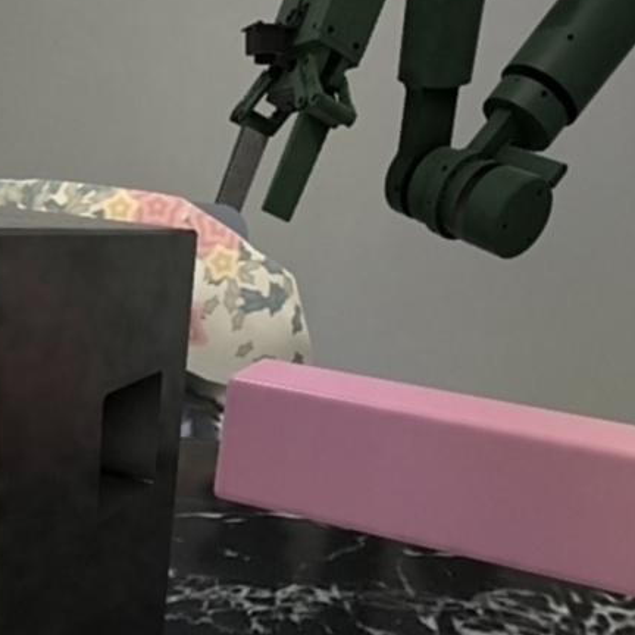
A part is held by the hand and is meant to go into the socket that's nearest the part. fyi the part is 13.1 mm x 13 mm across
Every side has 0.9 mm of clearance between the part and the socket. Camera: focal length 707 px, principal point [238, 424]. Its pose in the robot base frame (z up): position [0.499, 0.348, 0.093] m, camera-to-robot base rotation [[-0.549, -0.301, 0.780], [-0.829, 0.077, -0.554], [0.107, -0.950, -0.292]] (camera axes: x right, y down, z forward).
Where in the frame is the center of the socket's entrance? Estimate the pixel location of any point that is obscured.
[131, 443]

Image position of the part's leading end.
[237, 423]

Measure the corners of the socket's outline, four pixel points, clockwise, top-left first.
[103, 395], [163, 369], [154, 482], [96, 527]

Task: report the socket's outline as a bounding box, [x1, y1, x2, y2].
[96, 369, 163, 527]

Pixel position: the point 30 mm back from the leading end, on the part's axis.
[527, 483]

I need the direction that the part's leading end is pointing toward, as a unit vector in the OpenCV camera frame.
[-0.95, -0.20, 0.25]

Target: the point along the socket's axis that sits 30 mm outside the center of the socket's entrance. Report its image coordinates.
[394, 500]

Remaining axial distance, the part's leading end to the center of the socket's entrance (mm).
12.1 mm

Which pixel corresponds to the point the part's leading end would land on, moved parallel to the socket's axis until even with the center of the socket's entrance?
[136, 403]

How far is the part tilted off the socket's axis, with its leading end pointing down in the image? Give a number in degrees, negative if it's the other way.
-1

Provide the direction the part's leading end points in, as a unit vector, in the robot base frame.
[0.78, 0.63, 0.01]

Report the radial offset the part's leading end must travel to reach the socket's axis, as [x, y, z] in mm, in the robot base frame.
[-0.4, 0.5, -4.7]

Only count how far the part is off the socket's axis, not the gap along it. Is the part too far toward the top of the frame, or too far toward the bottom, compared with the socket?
Too far toward the top

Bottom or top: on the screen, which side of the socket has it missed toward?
top
